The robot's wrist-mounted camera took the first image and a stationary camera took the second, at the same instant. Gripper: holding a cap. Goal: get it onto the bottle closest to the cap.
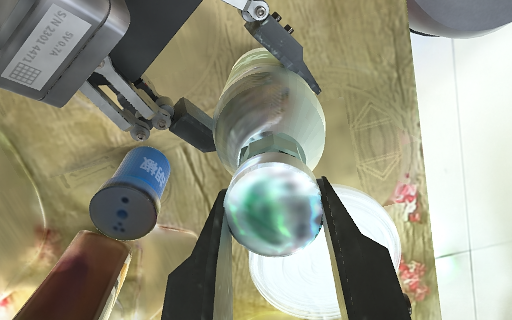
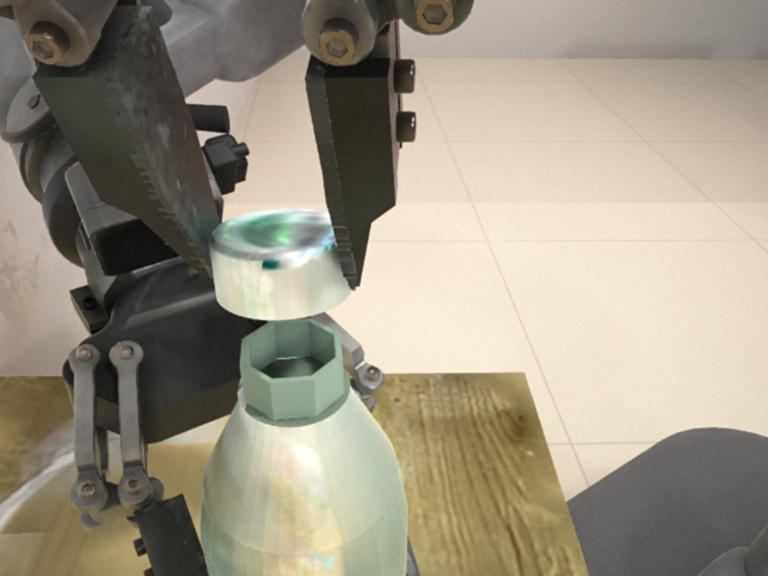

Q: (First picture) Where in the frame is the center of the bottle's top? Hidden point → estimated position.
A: (273, 176)
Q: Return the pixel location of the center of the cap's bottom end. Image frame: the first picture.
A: (274, 195)
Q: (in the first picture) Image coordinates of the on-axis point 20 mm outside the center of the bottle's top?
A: (276, 203)
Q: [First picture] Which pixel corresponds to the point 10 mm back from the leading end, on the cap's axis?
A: (274, 207)
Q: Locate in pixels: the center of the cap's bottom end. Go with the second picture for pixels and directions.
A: (285, 290)
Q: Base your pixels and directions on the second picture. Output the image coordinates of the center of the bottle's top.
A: (291, 348)
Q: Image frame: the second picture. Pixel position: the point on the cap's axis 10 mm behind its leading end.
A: (281, 248)
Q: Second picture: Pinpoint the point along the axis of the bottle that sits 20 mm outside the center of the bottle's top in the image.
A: (285, 276)
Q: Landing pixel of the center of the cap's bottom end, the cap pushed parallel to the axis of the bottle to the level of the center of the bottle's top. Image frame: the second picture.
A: (289, 346)
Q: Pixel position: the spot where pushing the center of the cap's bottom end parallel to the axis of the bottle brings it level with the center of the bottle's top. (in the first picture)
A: (271, 175)
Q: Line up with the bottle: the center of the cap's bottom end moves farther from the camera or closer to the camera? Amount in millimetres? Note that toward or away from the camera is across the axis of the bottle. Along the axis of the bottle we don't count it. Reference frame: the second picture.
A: Closer, 0.6 mm
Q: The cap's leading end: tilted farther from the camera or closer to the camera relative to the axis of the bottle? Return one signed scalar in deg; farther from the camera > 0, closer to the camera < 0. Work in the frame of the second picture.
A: -9
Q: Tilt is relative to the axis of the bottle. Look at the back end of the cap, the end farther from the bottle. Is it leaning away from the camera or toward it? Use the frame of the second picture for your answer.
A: Away
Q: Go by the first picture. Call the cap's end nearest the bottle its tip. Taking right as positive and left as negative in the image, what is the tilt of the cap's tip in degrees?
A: 2°
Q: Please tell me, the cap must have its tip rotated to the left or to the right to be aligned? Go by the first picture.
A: To the left.
